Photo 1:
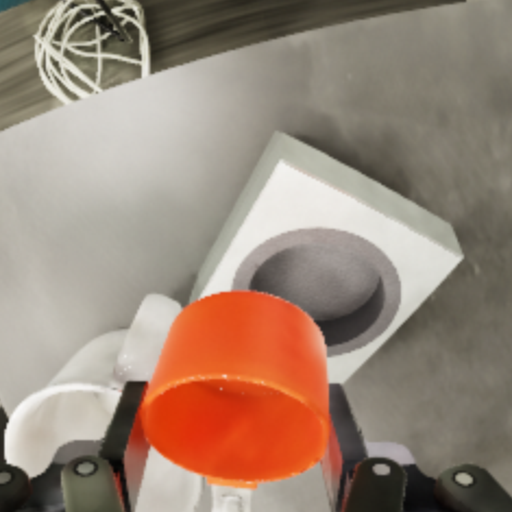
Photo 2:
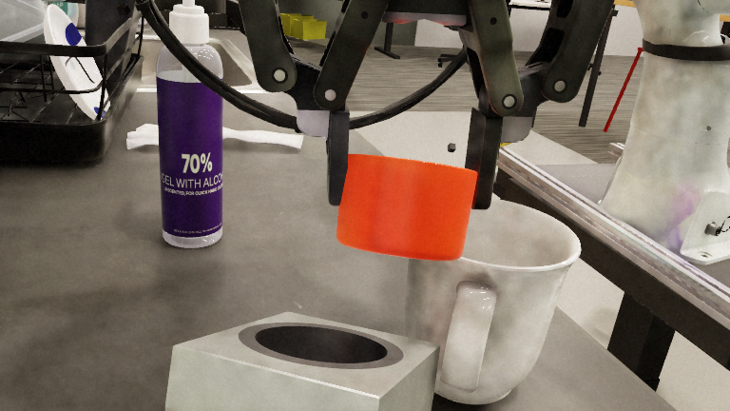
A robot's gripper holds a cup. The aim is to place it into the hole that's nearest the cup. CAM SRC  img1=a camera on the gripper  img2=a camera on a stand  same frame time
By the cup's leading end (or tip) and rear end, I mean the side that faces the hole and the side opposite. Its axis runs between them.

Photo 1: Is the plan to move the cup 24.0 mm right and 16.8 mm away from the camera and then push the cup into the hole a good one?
Yes. It's already straight, so go ahead.
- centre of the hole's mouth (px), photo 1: [316, 299]
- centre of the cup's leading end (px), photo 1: [246, 346]
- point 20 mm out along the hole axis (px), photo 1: [316, 334]
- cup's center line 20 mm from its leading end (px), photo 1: [239, 395]
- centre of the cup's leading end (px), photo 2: [398, 251]
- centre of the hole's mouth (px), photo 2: [321, 342]
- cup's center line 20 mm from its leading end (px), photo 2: [404, 201]
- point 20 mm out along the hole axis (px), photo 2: [328, 296]
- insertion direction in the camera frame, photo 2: [-0.13, 0.99, 0.01]
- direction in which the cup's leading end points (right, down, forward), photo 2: [-0.14, 0.99, 0.02]
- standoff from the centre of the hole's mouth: 43.9 mm
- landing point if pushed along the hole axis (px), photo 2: [383, 359]
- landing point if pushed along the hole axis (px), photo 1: [257, 263]
